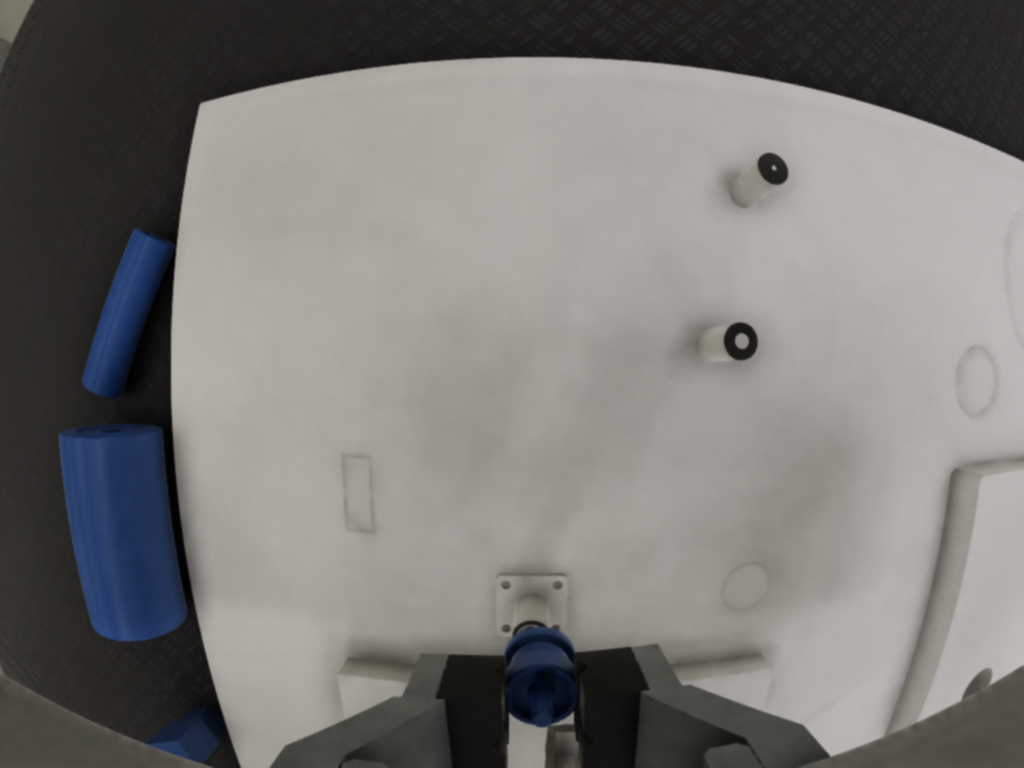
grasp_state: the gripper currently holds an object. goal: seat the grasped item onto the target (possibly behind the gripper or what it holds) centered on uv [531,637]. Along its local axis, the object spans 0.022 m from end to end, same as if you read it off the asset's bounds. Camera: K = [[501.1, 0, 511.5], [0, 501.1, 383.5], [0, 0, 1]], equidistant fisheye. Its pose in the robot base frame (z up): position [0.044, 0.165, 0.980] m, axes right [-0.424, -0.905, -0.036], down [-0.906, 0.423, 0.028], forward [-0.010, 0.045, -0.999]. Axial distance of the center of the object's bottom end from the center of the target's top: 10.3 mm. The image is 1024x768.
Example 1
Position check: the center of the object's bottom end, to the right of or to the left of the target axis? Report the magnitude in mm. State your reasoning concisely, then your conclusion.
Leading end at (539, 657), target at (531, 637)
Gap along the axis ≈ 10.3 mm
Pushed straight on, it lands at (538, 632)
Its miss has a component of 7.5 px right
Scale that way ≈ 4.62 px/mm
Offset = 7.5 / 4.62 = 1.6 mm
Answer: right, 1.6 mm
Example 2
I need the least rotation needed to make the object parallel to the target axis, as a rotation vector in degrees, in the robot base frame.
[-2, -4, 0]
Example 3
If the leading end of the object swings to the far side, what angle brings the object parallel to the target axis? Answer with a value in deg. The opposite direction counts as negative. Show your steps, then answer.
If it were straight, the object would be seen about 33° from end-on
It's seen about 29° from end-on
Its back end leans 33 - 29 = 4° to the near side, so its leading end points to the far side
Answer: -4
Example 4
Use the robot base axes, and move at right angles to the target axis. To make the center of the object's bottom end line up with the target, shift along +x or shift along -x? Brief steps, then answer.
Move right ≈ -1.6 mm, along [-0.40, -0.92, 0.00]
Move to the far side ≈ 1.4 mm, along [-0.92, 0.40, 0.00]
x: -1.6 × -0.4 + 1.4 × -0.92 = -0.6 mm
Answer: -x
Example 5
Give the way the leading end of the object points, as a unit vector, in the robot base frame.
[-0.06, 0.04, -1.00]
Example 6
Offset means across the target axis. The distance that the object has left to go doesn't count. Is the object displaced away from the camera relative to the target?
No
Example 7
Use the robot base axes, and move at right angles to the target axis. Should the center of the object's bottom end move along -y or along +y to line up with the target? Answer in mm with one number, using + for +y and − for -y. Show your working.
Move right ≈ -1.6 mm, along [-0.40, -0.92, 0.00]
Move to the far side ≈ 1.4 mm, along [-0.92, 0.40, 0.00]
y: -1.6 × -0.92 + 1.4 × 0.4 = 2.0 mm
Answer: 2.0
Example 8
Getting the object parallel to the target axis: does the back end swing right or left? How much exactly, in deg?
left, 1°
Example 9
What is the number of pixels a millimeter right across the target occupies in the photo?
4.6
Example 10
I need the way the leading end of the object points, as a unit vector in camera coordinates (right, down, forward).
[0.03, 0.05, 1.00]
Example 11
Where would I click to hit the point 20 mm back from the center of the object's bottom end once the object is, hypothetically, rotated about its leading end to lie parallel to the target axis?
(540, 719)
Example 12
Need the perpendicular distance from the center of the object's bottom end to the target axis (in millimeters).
2.1 mm
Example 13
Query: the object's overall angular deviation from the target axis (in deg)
4°
